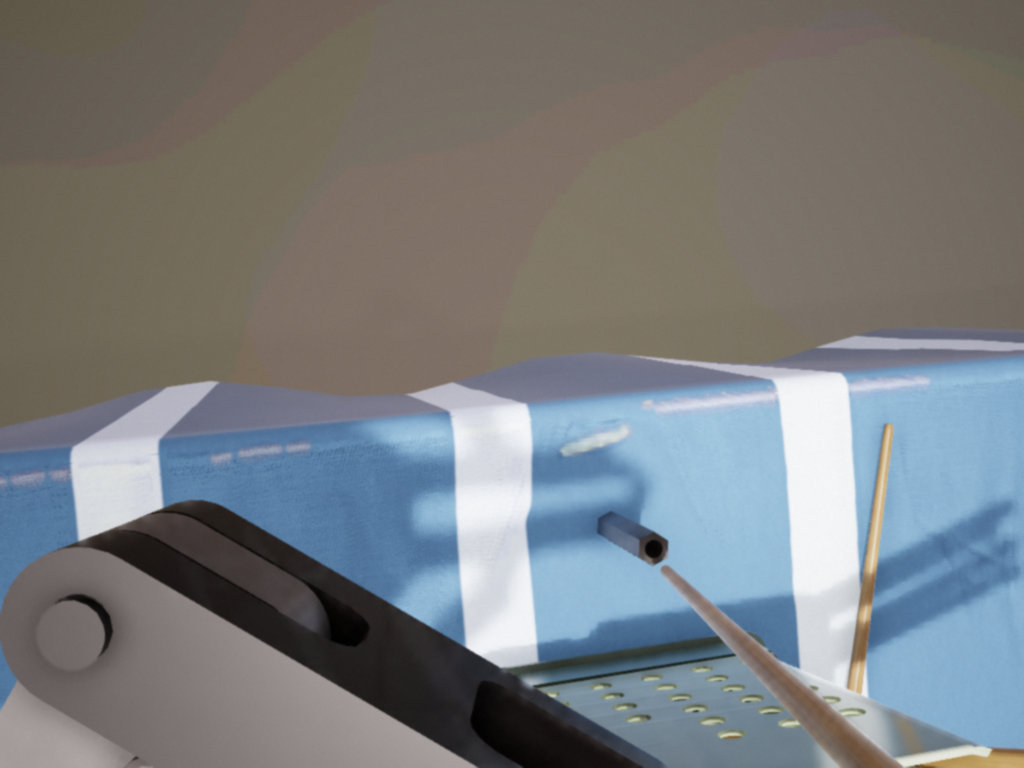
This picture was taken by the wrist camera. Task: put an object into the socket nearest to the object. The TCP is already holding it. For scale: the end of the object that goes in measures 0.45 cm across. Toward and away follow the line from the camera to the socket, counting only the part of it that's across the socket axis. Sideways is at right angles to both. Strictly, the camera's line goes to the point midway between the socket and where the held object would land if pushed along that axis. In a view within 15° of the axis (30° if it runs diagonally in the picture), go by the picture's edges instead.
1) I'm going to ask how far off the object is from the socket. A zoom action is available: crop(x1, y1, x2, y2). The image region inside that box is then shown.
crop(620, 500, 720, 600)
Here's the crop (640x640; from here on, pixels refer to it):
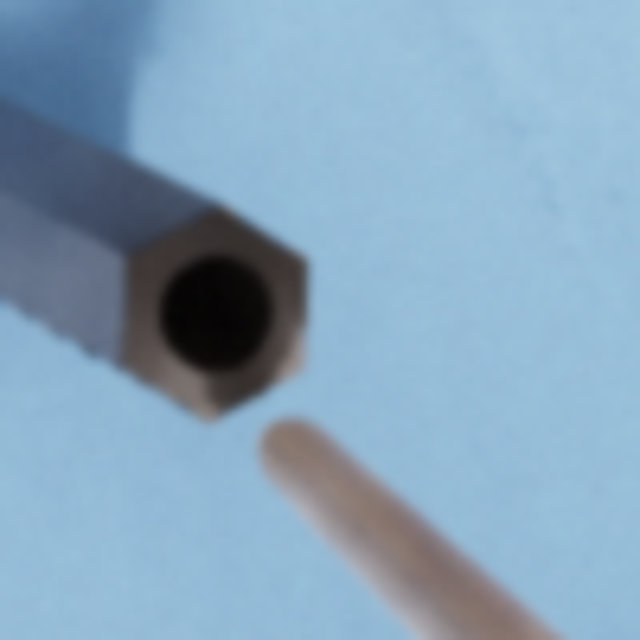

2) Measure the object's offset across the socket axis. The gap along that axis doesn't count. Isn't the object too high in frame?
No

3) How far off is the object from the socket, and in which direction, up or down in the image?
4.2 mm down

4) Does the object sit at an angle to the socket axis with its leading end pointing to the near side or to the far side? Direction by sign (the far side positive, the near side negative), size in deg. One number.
5

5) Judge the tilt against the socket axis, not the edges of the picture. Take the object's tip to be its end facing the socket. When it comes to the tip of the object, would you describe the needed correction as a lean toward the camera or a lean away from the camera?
Toward

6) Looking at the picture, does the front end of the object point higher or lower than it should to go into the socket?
higher

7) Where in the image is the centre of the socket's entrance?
(216, 314)

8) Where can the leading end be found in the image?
(284, 444)

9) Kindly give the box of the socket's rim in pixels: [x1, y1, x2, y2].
[159, 255, 272, 372]

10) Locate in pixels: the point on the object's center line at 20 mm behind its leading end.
(372, 529)

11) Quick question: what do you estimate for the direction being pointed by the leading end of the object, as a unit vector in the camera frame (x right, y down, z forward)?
[-0.06, -0.02, 1.00]

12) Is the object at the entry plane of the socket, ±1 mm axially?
No

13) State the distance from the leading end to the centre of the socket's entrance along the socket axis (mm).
13.1

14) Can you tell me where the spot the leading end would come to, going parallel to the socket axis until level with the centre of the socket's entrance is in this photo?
(204, 397)
